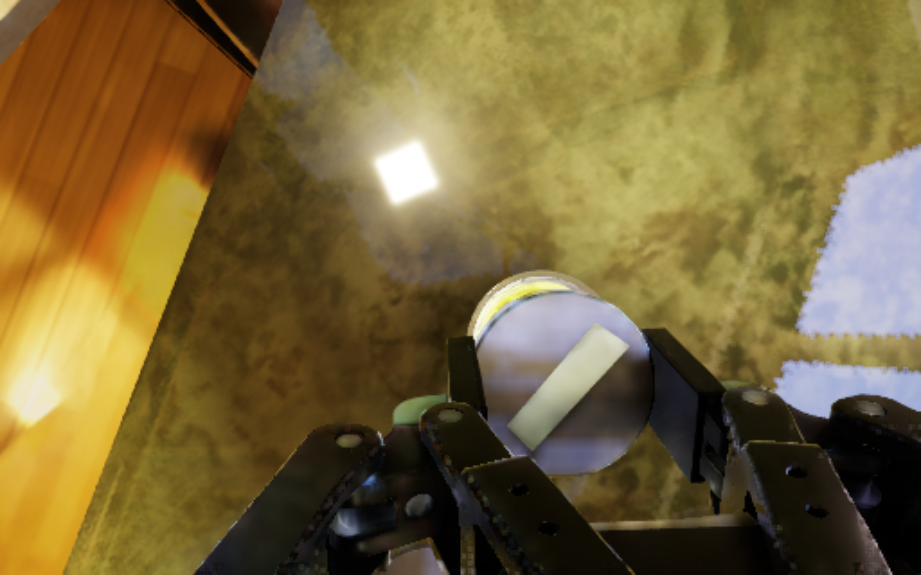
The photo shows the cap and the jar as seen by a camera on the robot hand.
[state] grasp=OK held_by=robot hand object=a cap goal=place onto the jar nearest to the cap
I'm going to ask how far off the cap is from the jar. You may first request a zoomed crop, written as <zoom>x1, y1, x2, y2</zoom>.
<zoom>350, 140, 750, 540</zoom>
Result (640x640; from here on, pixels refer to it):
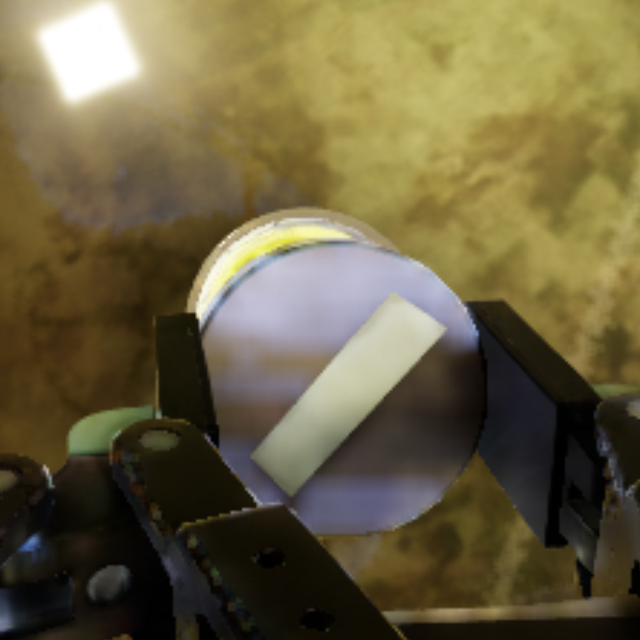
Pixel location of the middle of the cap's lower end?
(329, 378)
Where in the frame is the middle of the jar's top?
(310, 329)
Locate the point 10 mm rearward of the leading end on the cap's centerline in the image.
(339, 387)
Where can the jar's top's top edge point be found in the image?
(309, 209)
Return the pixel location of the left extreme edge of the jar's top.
(190, 328)
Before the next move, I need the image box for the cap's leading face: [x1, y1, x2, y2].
[186, 237, 470, 519]
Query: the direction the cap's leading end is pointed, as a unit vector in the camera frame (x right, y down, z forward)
[-0.01, 0.01, 1.00]
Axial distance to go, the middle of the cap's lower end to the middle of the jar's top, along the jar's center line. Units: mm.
Can't tell exactly from nearly end-on: roughly 0 to 13 mm. A side view would help.
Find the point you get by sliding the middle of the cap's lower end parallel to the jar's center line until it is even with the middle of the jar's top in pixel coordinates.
(326, 376)
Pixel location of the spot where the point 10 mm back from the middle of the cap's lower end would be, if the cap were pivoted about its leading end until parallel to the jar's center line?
(335, 383)
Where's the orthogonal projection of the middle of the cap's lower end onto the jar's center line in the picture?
(312, 329)
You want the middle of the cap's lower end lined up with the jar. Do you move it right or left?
Left
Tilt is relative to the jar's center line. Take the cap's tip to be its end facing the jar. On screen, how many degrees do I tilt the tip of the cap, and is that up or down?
3°, down
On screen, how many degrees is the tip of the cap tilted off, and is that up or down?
3°, up
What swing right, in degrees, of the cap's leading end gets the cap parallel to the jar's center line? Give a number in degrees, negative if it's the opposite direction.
+3
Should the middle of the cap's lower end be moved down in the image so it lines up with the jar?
No
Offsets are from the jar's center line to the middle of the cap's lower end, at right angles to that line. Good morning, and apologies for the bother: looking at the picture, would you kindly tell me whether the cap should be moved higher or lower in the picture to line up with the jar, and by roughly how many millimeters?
Higher, by 7.8 mm
